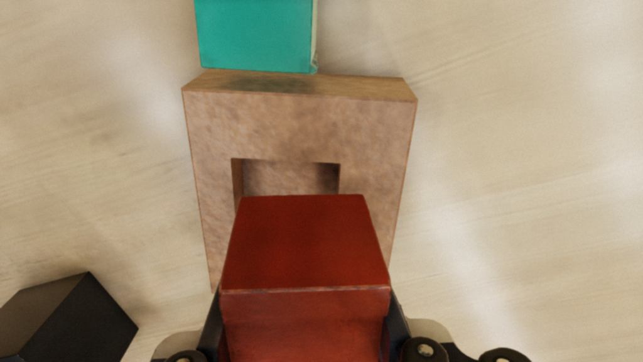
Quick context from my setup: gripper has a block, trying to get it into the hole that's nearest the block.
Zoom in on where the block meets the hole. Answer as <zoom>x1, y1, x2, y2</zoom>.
<zoom>140, 32, 470, 362</zoom>
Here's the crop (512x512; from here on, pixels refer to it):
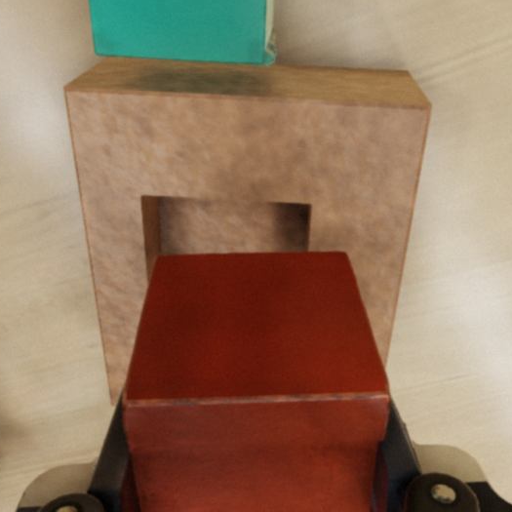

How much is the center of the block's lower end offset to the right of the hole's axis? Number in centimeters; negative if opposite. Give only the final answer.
1.1

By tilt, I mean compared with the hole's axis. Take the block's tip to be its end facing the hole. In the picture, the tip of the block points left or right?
left

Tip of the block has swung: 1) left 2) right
1

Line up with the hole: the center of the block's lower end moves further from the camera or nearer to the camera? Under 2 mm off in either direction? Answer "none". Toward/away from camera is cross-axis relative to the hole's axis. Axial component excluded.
none

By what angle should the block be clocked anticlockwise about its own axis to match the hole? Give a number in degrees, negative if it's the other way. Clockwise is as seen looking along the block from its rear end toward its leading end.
-2

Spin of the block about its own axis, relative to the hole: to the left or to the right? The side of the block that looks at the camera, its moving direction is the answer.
Left

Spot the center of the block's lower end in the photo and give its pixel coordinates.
[252, 325]

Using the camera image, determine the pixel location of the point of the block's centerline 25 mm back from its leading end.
[254, 391]

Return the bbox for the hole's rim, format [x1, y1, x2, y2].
[139, 194, 311, 337]

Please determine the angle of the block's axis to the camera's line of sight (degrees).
39

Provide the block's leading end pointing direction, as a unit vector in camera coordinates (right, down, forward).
[-0.06, -0.50, 0.87]

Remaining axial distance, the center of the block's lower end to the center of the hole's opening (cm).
2.5 cm

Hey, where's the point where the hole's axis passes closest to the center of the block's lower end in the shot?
[215, 318]

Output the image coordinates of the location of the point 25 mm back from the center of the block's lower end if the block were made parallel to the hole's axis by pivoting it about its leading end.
[244, 391]

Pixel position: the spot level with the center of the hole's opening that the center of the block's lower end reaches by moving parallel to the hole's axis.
[259, 277]
